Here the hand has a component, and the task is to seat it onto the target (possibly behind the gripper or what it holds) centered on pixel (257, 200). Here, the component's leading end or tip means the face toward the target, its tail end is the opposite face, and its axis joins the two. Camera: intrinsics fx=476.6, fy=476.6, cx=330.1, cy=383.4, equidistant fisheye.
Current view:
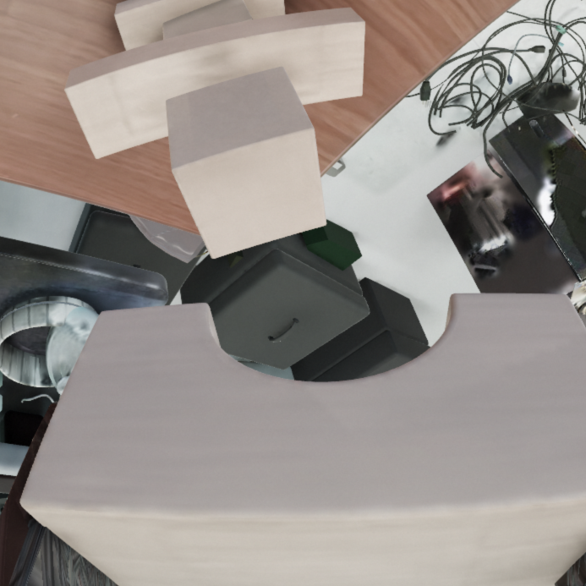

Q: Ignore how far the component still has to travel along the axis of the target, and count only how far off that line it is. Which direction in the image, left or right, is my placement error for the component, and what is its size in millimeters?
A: Right, 3.9 mm
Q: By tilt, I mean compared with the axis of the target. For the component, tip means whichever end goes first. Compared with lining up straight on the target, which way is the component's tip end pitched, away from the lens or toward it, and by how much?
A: Away from the lens, 19.4°
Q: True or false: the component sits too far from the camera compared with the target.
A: False
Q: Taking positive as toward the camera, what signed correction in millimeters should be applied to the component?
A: -10.6 mm
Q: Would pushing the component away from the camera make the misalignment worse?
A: No
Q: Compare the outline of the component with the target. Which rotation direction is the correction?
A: Counterclockwise
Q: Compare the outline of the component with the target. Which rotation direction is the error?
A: Clockwise
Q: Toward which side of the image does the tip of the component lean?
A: Right
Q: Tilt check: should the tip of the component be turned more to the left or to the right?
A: left
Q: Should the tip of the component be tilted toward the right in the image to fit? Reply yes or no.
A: no
